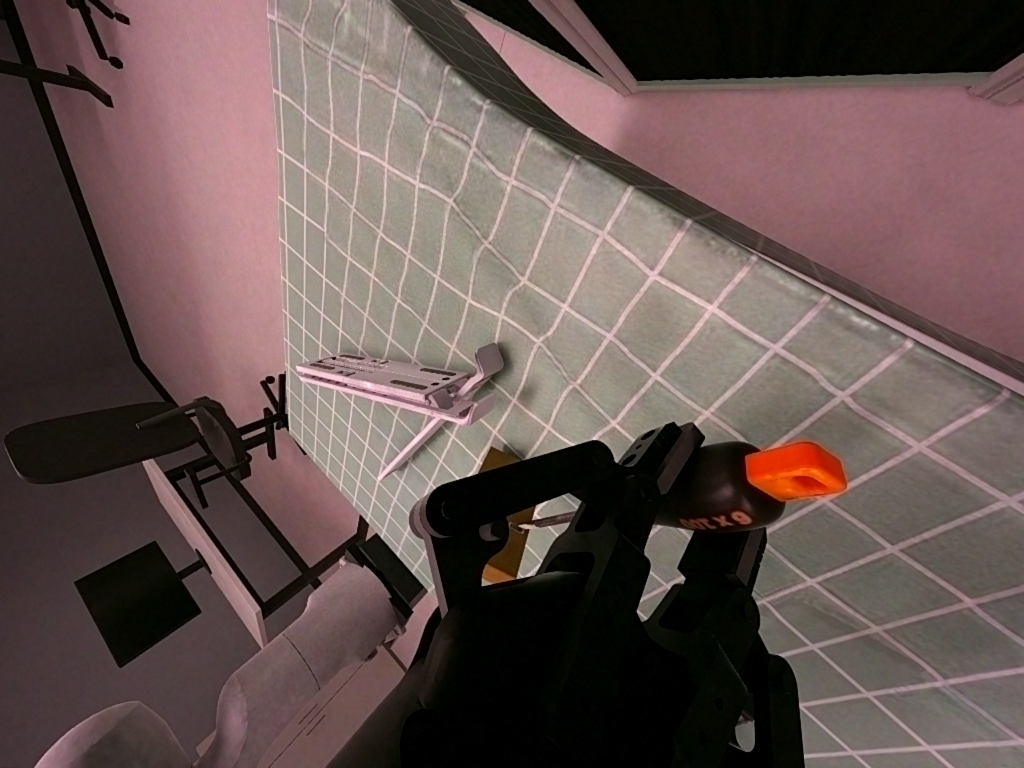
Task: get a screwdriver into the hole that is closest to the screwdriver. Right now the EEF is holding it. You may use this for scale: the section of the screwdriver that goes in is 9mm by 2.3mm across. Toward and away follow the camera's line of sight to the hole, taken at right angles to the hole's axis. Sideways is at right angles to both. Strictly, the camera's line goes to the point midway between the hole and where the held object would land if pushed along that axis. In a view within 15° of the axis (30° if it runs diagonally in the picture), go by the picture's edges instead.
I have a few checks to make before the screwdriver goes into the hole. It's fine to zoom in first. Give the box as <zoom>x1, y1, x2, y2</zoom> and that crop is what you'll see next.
<zoom>480, 500, 580, 600</zoom>
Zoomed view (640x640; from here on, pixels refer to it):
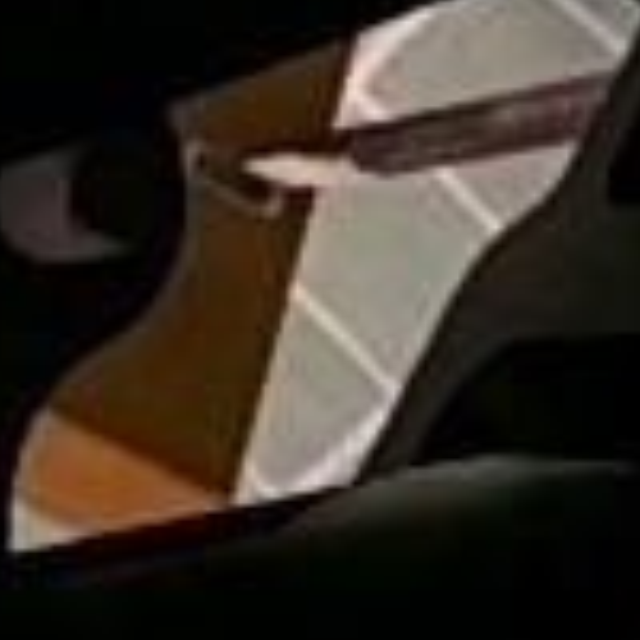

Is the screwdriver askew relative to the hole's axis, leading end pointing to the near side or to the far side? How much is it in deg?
15° to the far side

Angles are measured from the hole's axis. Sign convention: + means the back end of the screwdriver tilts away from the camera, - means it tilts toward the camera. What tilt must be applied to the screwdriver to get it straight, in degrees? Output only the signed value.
+15

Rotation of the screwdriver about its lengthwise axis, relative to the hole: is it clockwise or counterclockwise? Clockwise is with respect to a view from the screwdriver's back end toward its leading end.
counterclockwise

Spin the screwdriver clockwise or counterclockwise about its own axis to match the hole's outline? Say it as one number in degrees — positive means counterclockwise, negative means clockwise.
-10

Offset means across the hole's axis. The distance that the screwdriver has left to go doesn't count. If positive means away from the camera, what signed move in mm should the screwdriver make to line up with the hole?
+2 mm

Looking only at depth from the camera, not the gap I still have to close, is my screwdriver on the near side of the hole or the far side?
It's on the near side.

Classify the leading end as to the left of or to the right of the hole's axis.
right

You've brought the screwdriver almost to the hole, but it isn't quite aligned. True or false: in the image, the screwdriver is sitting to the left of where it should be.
False

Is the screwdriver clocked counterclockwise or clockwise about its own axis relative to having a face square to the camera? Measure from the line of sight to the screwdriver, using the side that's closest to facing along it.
clockwise

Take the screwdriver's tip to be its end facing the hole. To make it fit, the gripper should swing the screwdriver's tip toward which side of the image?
Right

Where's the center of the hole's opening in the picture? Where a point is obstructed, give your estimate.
[233, 178]

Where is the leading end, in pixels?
[266, 172]

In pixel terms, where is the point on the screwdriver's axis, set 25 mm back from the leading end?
[369, 151]

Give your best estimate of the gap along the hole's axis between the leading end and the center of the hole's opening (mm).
8

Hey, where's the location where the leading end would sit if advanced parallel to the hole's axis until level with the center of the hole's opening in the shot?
[244, 204]

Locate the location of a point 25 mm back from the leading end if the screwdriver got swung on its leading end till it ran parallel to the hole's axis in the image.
[347, 58]
